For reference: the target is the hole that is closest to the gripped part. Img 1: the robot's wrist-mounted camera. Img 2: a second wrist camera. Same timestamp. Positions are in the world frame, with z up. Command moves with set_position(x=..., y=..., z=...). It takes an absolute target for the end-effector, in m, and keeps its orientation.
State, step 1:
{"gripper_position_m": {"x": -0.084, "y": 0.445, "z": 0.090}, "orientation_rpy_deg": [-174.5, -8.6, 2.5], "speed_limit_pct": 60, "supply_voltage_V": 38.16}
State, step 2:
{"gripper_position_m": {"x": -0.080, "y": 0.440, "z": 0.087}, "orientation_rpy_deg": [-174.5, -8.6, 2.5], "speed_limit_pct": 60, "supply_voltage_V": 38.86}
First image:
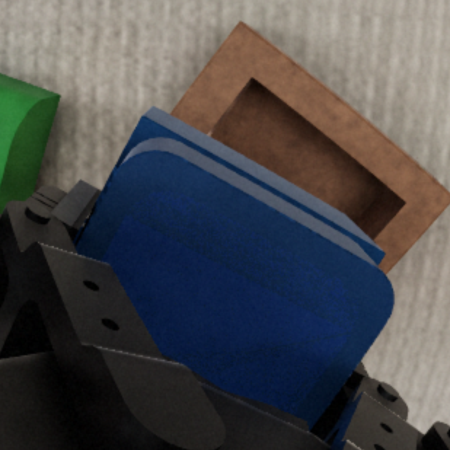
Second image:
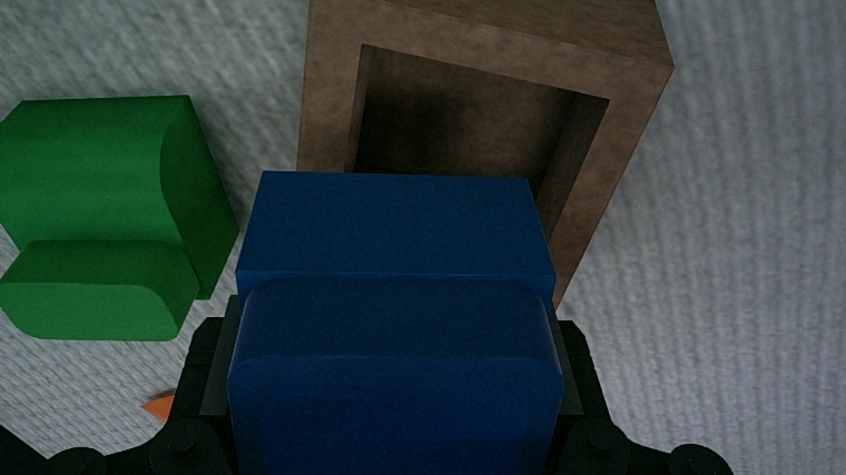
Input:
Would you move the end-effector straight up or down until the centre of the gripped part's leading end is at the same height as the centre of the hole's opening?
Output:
set_position(x=-0.080, y=0.440, z=0.055)
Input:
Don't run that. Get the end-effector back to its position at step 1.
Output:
set_position(x=-0.084, y=0.445, z=0.090)
